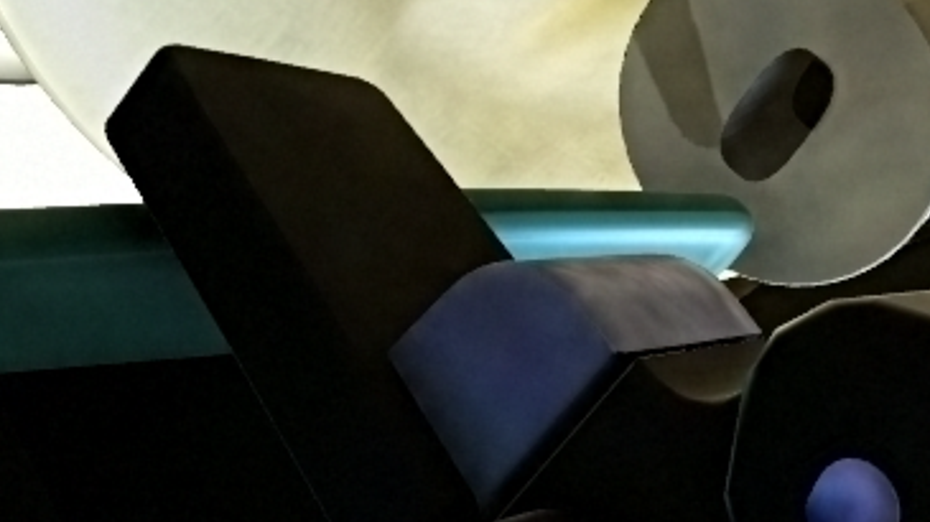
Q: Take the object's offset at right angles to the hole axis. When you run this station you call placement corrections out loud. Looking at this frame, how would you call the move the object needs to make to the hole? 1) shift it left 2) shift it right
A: 2
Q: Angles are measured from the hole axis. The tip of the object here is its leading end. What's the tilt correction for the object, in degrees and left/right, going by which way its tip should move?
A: 4° left
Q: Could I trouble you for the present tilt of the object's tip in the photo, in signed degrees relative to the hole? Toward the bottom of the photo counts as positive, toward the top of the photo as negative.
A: +15°
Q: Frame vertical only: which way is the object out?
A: Toward the bottom
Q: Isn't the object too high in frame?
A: No
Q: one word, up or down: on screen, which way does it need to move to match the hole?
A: up
